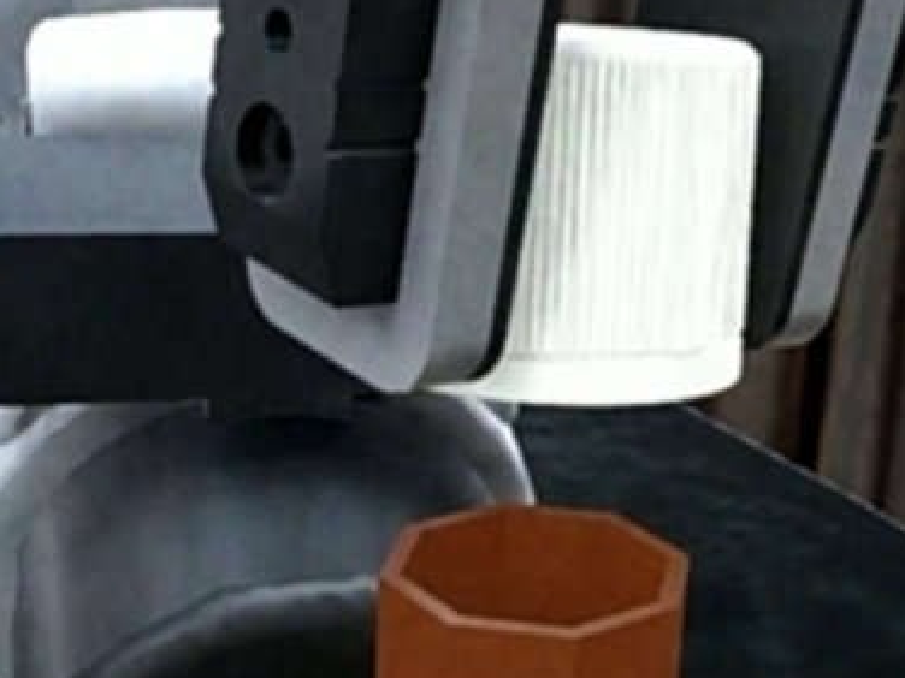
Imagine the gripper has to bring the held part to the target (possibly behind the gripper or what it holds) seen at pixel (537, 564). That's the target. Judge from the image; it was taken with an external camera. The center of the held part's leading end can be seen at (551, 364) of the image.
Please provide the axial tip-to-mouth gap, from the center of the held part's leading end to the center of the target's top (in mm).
11.9 mm
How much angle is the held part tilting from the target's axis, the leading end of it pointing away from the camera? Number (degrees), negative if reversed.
-8
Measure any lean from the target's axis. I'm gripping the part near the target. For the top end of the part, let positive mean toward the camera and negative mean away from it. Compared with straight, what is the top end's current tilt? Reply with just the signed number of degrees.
-8
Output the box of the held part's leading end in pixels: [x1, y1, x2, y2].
[360, 329, 737, 405]
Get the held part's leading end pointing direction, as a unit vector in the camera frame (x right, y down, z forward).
[-0.07, 0.97, 0.23]
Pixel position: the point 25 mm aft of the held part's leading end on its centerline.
(567, 35)
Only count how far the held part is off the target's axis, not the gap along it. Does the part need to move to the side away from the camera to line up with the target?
No
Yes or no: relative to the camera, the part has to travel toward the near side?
Yes
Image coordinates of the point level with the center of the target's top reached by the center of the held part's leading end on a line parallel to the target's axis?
(543, 504)
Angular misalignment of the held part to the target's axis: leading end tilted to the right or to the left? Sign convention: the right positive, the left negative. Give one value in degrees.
+1
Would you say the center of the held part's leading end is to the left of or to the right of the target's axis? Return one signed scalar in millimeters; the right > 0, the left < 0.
+0.1
